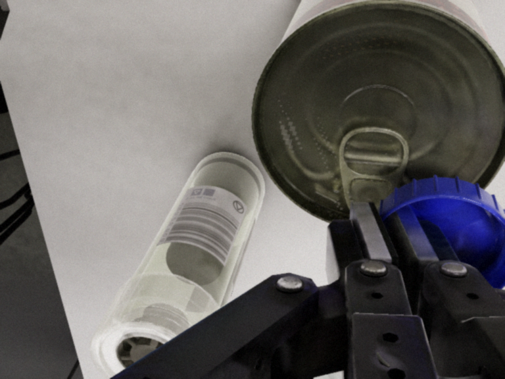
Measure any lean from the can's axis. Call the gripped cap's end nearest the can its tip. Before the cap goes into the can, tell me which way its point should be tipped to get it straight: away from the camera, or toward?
Toward
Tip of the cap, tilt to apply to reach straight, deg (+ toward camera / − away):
2°
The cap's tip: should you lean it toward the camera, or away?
toward
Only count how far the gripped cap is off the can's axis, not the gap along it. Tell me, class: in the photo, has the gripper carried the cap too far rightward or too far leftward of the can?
It has carried it too far rightward.
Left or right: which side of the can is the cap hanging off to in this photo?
right
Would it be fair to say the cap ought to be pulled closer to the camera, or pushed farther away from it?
pulled
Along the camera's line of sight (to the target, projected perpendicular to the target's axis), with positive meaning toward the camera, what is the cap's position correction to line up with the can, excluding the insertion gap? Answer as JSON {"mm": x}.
{"mm": 27.9}
